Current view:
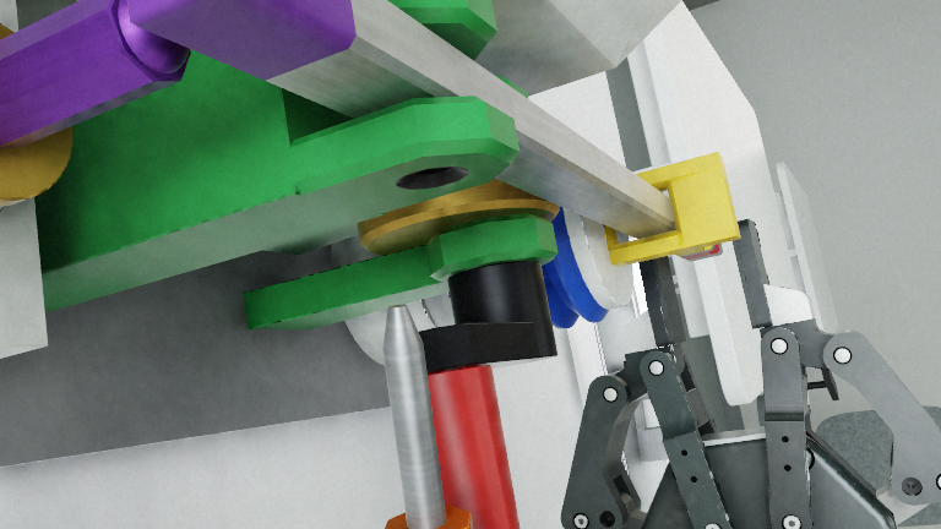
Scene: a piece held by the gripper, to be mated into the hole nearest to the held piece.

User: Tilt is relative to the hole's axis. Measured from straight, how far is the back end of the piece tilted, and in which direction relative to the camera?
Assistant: 15°, away from the camera
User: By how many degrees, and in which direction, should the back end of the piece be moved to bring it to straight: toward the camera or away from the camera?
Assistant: 15°, toward the camera
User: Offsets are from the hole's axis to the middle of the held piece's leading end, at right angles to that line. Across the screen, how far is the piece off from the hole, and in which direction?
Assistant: 7.9 mm to the left
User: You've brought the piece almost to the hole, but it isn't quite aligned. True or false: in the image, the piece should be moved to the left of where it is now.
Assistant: False
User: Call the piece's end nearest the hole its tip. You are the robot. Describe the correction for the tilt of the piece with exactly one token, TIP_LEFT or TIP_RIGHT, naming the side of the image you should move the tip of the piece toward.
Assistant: TIP_LEFT
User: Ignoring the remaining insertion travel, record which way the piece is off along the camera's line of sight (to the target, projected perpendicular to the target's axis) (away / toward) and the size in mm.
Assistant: Away, 6.4 mm
